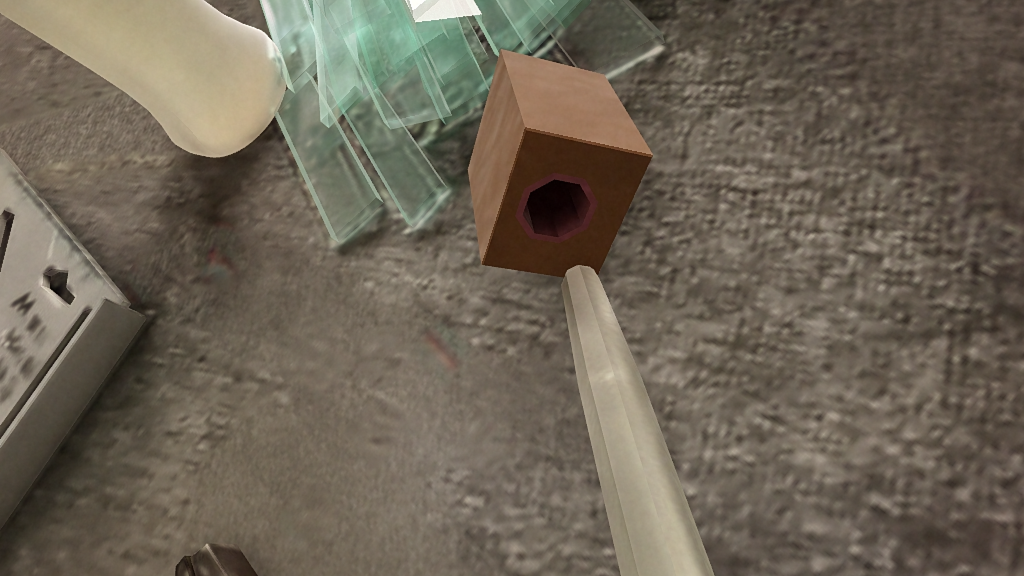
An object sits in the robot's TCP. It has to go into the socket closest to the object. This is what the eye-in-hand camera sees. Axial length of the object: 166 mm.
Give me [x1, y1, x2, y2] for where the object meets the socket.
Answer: [410, 140, 750, 480]
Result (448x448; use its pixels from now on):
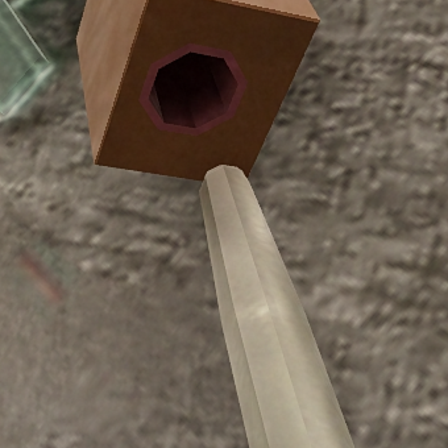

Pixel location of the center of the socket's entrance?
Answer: (193, 91)

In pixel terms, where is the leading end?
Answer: (222, 180)

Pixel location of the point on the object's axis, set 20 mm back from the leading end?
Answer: (250, 276)

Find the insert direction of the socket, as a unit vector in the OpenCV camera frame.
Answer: [-0.12, -0.64, 0.76]

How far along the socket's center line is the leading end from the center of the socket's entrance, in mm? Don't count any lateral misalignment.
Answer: 28 mm

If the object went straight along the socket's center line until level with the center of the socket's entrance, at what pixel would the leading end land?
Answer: (189, 79)

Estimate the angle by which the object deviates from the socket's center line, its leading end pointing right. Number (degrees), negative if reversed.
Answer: 1.1

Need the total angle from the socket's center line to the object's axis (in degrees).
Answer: 1.2
